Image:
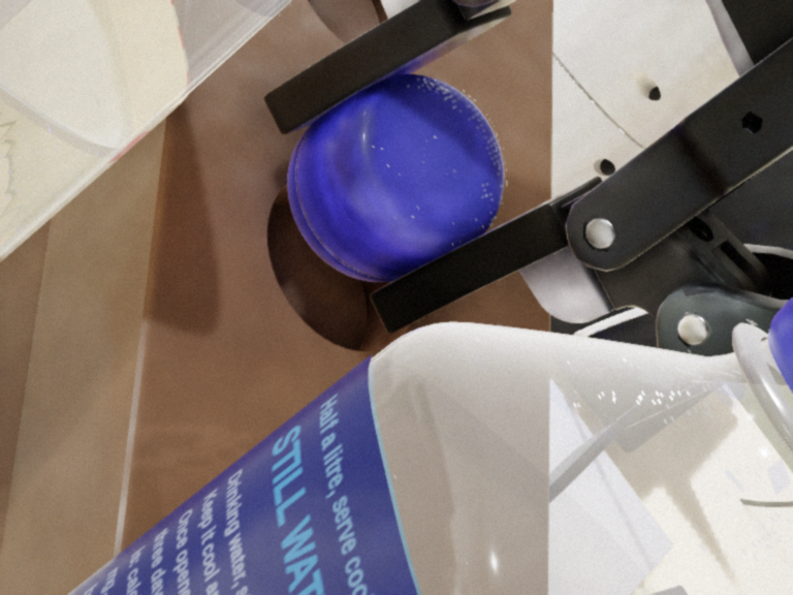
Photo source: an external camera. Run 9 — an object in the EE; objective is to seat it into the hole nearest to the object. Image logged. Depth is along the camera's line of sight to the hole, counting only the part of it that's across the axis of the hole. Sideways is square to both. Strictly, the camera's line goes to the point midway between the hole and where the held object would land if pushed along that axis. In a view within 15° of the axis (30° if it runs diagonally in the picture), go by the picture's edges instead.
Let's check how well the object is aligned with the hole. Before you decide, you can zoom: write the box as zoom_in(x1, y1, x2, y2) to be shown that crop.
zoom_in(20, 60, 490, 530)
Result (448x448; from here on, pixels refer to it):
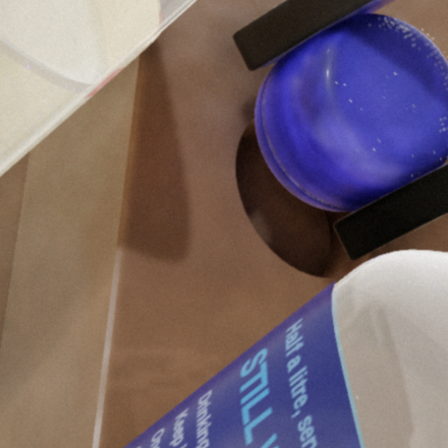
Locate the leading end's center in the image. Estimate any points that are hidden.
(324, 133)
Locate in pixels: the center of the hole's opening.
(309, 192)
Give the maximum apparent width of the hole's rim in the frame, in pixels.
185 px
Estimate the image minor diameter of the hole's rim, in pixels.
128 px
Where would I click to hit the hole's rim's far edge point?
(363, 159)
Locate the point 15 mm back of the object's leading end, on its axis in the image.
(370, 106)
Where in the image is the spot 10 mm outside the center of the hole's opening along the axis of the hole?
(345, 171)
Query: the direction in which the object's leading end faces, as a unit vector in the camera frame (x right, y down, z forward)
[-0.53, 0.26, 0.81]
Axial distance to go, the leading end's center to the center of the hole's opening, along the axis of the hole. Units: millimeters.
8 mm
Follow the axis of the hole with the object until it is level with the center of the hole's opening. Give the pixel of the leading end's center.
(294, 151)
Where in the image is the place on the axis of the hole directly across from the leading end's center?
(340, 174)
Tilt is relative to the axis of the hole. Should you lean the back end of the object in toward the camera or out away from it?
away
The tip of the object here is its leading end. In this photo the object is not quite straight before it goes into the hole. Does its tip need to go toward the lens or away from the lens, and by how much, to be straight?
Toward the lens, 10°
